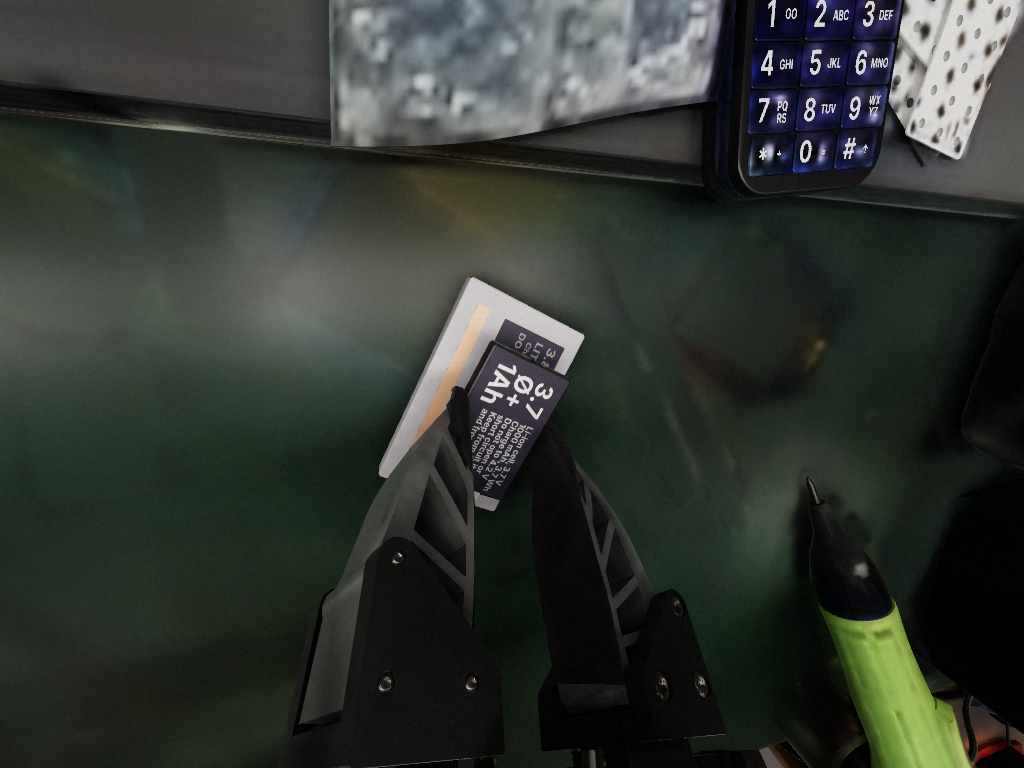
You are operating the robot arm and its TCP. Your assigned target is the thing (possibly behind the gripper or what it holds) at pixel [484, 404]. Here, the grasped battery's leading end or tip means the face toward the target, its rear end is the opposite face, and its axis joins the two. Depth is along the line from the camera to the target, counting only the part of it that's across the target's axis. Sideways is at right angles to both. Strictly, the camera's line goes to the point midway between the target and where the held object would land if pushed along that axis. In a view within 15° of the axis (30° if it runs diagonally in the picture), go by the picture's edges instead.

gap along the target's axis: 19.1 mm
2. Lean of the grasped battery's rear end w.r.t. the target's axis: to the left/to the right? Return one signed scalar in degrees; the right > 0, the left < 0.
+1
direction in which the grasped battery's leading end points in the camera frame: [-0.33, -0.35, 0.88]
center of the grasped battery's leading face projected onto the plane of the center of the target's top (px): (484, 405)
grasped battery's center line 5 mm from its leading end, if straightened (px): (497, 427)
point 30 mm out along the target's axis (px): (501, 433)
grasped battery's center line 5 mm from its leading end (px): (498, 428)
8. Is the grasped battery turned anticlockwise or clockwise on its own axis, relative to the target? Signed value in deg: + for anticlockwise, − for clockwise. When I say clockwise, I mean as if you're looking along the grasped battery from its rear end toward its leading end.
-1
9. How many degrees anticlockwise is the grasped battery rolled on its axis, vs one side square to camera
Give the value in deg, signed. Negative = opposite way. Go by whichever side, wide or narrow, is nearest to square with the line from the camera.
+31
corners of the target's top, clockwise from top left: (471, 274), (587, 335), (494, 513), (376, 476)
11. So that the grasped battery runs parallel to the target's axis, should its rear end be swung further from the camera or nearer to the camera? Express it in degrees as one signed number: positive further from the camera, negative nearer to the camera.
-7
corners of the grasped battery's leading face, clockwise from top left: (490, 338), (566, 375), (497, 494), (419, 471)
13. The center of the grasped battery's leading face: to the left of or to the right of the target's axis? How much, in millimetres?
0.1 mm left
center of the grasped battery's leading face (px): (494, 422)
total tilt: 7 degrees
